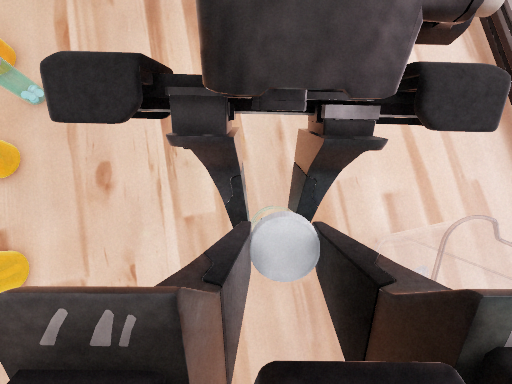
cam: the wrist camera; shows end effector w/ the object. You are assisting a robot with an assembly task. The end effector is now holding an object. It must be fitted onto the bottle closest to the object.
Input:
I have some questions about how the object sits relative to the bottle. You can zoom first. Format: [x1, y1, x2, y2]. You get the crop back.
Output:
[200, 160, 330, 290]
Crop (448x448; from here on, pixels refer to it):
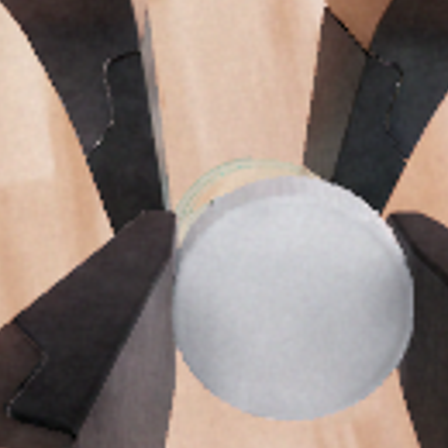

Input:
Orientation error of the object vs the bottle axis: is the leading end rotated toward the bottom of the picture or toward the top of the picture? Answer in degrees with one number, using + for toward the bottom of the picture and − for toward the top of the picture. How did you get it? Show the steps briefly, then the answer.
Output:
Leading end at (287, 286)
10 mm back along its center line: (295, 327)
If it were straight, that would be at (302, 289)
The difference has a component of 37.7 px toward the bottom of the picture
At about 10.06 px/mm, that's 37.7 / 10.06 = 3.7 mm
Its tail end leans asin(3.7 / 10) = 22° that way, so its leading end points toward the top of the picture
=> -22

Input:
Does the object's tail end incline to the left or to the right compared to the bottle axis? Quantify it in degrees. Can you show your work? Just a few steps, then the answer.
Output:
Leading end at (287, 286)
10 mm back along its center line: (295, 327)
If it were straight, that would be at (302, 289)
The difference has a component of 6.7 px to the left
At about 9.77 px/mm, that's 6.7 / 9.77 = 0.7 mm
Its tail end leans asin(0.7 / 10) = 4° that way, so its leading end points to the right
=> left, 4 deg

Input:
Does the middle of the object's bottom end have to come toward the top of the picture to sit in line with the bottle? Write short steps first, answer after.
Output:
Leading end at (287, 286), bottle at (266, 251)
Gap along the axis ≈ 8.7 mm
Pushed straight on, it lands at (276, 284)
Its miss has a component of 33.1 px toward the bottom of the picture
Scale that way ≈ 8.27 px/mm
Offset = 33.1 / 8.27 = 4.0 mm
=> yes
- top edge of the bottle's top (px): (265, 158)
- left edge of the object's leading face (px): (170, 283)
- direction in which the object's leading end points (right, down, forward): [0.03, -0.22, 0.98]
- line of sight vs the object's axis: 24 deg
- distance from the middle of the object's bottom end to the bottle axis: 4.2 mm
